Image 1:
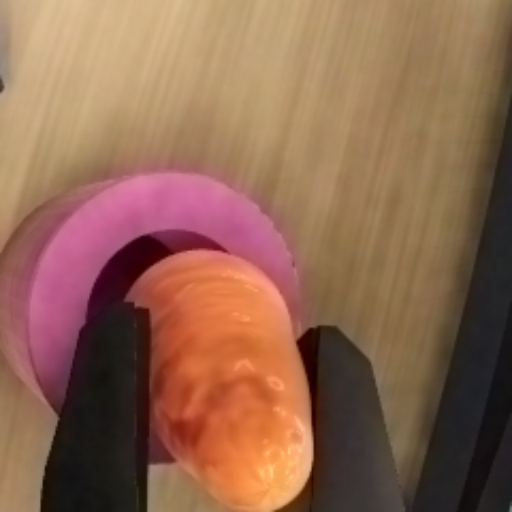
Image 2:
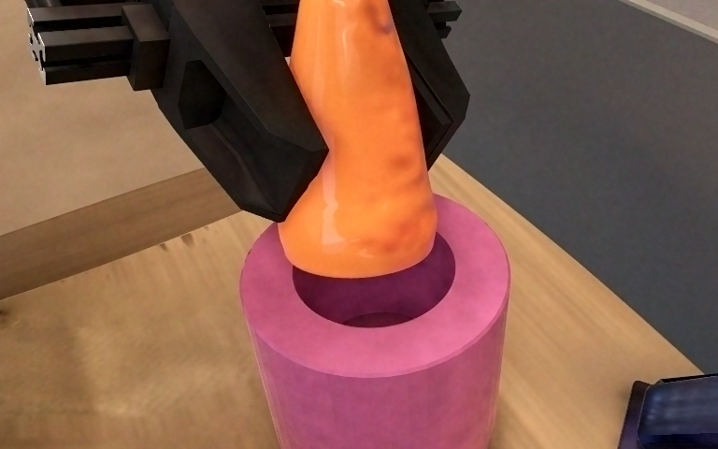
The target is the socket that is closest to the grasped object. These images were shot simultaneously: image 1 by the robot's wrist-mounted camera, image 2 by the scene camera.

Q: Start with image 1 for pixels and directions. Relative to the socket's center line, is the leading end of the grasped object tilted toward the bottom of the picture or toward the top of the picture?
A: Up
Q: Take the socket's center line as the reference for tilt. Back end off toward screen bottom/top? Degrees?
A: Toward screen bottom, 17.0°
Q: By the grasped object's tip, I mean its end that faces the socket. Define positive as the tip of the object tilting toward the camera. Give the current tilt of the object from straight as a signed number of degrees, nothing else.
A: -8.5
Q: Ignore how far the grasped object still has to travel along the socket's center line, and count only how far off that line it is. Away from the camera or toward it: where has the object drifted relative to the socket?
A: Away from it
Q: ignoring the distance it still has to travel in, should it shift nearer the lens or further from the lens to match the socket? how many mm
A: nearer the lens, 3 mm
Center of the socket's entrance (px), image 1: x=173, y=320
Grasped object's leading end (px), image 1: x=197, y=326
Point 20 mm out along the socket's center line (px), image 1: x=213, y=332
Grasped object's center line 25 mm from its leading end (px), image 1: x=221, y=380
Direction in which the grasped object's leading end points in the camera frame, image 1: [-0.24, -0.37, 0.90]
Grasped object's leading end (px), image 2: x=359, y=250
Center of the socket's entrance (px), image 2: x=373, y=265
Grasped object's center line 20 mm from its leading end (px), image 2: x=353, y=159
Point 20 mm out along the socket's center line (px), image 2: x=367, y=193
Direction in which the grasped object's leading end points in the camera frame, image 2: [0.06, 0.93, 0.36]
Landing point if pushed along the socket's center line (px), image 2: x=361, y=270
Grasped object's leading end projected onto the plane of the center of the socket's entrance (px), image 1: x=186, y=323
